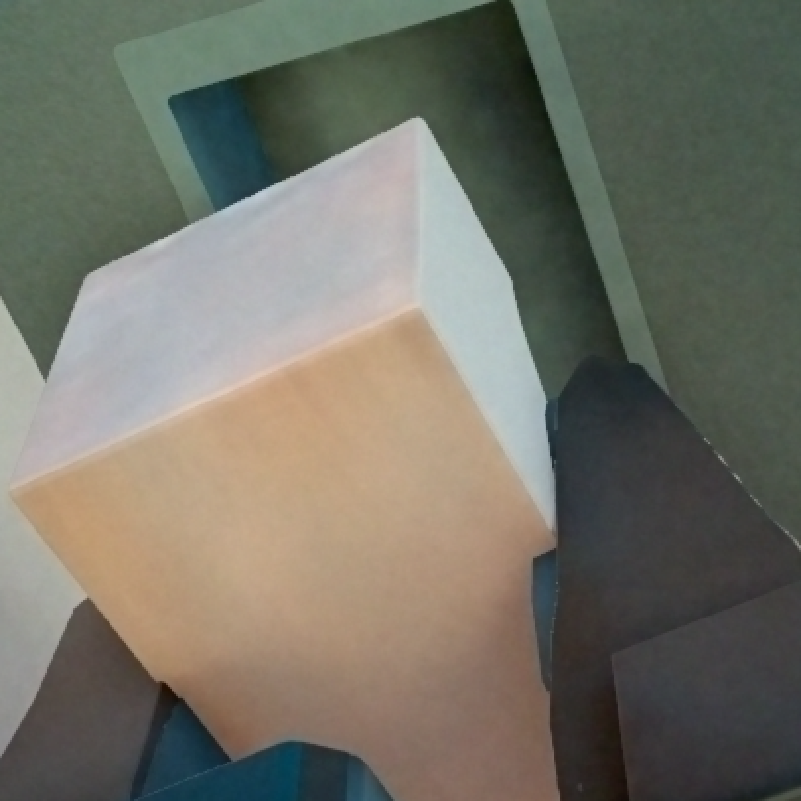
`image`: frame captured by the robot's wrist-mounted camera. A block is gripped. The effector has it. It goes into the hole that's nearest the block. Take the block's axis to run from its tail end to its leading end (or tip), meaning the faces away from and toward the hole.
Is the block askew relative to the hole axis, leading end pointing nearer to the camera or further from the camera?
further

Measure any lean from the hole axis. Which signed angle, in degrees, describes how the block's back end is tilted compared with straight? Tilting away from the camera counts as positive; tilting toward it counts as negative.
-1.5°

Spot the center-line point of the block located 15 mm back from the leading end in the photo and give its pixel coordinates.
(433, 603)

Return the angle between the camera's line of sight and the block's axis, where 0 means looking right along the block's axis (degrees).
34.6

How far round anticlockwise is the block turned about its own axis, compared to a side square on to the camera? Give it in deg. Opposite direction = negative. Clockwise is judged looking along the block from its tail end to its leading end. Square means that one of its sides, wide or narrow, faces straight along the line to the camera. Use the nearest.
26.7

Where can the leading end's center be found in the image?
(432, 490)

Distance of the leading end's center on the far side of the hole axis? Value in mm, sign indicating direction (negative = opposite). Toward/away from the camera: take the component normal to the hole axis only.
2.7

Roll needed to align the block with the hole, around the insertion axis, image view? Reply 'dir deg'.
cw 8.0

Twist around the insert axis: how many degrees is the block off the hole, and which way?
8.0°, counterclockwise

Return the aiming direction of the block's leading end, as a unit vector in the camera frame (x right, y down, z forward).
[-0.04, -0.54, 0.84]

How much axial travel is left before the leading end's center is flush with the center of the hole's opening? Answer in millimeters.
16.2 mm

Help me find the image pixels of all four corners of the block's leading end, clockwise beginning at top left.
(82, 273), (421, 111), (728, 673), (441, 784)

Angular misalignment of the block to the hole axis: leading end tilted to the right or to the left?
left

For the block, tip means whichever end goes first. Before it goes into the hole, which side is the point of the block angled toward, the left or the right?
It's angled toward the left.

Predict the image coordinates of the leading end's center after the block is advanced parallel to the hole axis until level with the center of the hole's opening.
(451, 388)

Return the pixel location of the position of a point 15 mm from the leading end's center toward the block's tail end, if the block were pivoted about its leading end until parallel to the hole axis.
(411, 604)

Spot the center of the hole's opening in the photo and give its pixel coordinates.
(454, 362)
